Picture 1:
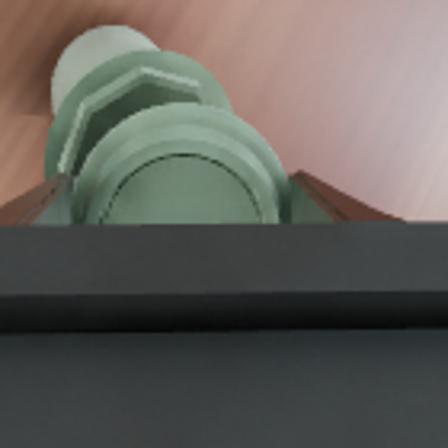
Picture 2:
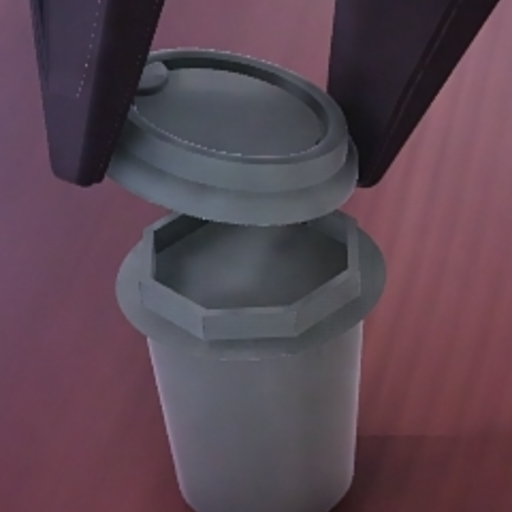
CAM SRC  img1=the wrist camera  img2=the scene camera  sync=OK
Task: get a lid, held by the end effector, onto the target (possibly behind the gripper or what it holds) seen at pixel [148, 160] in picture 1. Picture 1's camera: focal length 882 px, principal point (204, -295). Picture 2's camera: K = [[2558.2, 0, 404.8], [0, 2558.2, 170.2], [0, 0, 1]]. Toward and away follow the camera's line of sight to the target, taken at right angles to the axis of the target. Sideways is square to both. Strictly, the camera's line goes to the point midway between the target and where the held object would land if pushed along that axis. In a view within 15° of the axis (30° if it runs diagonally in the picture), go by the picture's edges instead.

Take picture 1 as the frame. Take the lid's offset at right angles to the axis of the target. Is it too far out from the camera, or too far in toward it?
Too far out from the camera, 3.5 mm.
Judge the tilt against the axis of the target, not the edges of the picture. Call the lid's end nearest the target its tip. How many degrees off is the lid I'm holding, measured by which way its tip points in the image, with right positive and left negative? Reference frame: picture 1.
13.6°
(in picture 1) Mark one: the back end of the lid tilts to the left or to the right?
left
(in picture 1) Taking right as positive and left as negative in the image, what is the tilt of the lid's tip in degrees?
13.6°
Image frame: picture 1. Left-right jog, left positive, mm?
0.7 mm
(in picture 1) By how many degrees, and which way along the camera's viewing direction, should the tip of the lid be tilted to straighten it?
7.4° toward the camera
